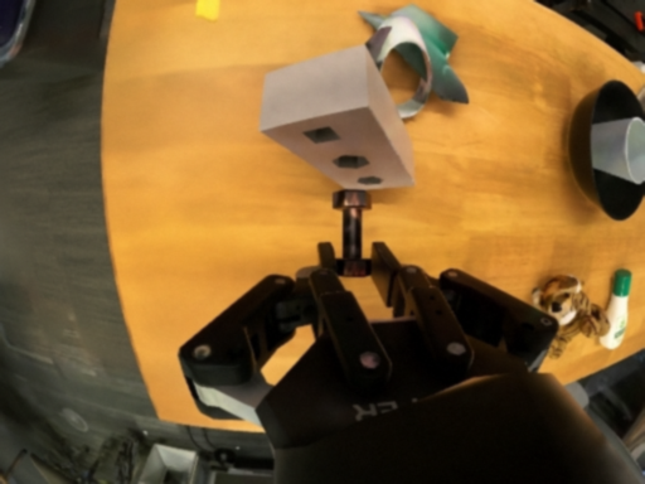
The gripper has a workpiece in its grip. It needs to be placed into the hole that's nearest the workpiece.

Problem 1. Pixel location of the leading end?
[352, 191]

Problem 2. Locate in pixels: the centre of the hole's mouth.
[350, 162]

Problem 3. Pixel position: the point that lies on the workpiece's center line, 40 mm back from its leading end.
[352, 261]

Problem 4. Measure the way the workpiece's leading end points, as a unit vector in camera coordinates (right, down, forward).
[0.01, -1.00, 0.02]

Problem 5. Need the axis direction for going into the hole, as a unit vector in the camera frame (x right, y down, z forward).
[0.02, -0.99, 0.10]

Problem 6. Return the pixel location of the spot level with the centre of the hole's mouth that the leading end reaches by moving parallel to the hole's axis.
[352, 162]

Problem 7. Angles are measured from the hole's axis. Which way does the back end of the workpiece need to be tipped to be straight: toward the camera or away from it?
The back end needs to be tipped toward the camera.

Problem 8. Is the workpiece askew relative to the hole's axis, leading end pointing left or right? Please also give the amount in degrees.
0°

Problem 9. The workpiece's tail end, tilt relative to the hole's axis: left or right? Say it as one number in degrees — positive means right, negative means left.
0
